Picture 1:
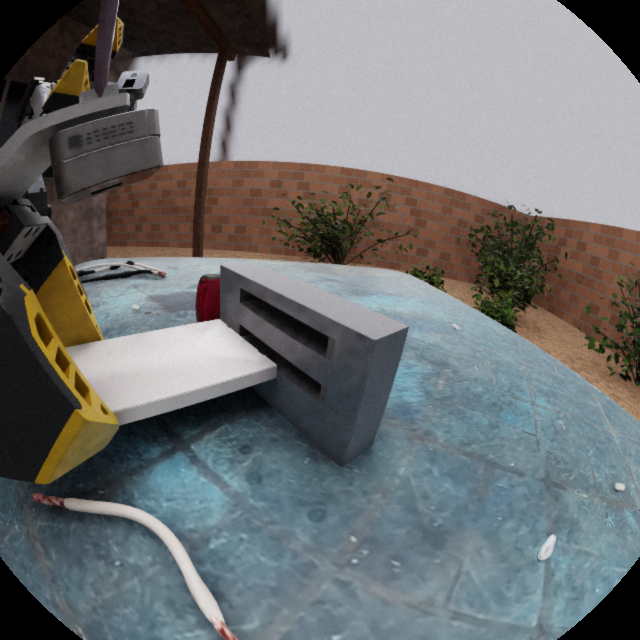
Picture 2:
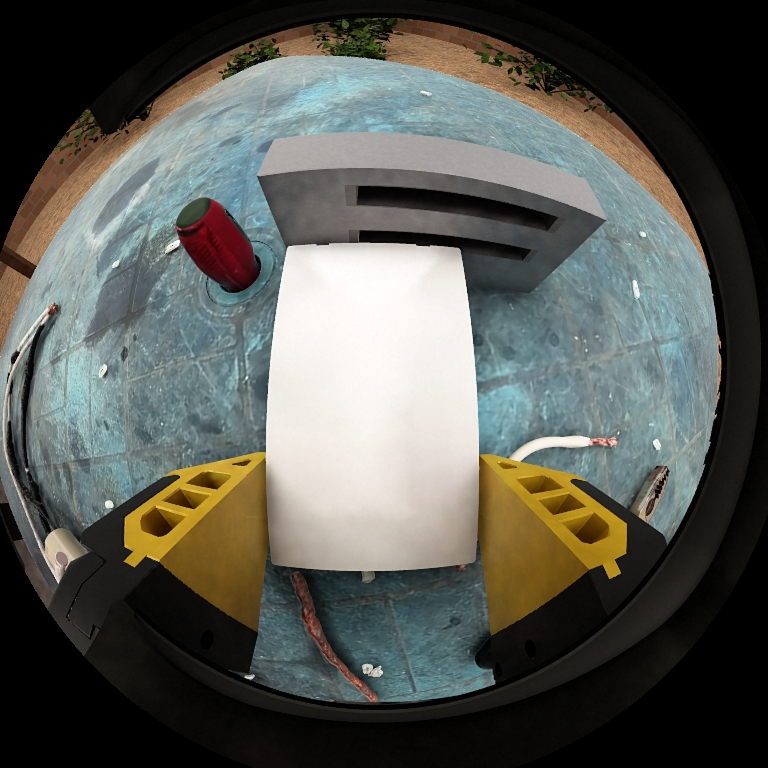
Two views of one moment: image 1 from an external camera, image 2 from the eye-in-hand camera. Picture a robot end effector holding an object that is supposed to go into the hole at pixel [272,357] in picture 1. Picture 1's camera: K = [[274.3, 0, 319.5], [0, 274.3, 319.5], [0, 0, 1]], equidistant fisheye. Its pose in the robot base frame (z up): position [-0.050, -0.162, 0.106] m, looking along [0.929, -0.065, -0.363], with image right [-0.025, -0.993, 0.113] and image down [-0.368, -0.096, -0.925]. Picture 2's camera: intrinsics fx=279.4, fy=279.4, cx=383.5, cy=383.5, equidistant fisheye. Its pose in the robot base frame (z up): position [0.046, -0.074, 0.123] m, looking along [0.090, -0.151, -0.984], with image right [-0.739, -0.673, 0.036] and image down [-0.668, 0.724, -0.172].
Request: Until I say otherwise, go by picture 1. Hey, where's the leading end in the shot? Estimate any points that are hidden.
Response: (244, 343)

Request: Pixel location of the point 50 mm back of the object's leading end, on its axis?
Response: (165, 362)

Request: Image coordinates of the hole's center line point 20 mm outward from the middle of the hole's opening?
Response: (238, 367)

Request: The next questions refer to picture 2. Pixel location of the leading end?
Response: (373, 247)

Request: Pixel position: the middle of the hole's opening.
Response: (448, 243)

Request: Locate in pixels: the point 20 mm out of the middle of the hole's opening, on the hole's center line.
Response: (453, 284)

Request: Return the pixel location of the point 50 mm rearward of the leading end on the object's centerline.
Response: (372, 362)

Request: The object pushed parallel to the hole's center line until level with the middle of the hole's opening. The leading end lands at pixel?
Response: (373, 247)

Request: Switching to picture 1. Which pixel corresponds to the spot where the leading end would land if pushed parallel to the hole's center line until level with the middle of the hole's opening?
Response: (244, 343)

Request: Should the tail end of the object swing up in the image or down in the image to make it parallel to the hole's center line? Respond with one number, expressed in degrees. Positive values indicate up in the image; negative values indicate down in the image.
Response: -0.8

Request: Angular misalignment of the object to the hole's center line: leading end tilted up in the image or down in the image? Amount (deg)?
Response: down, 0.8 degrees

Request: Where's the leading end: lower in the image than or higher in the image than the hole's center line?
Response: higher

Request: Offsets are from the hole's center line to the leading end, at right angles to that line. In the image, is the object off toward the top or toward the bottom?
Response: Top

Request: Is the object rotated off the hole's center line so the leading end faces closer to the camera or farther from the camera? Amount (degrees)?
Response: farther, 1.5 degrees

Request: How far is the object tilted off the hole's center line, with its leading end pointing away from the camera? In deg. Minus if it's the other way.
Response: 1.5

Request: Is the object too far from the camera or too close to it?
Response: Too far from the camera, by 28.7 mm.
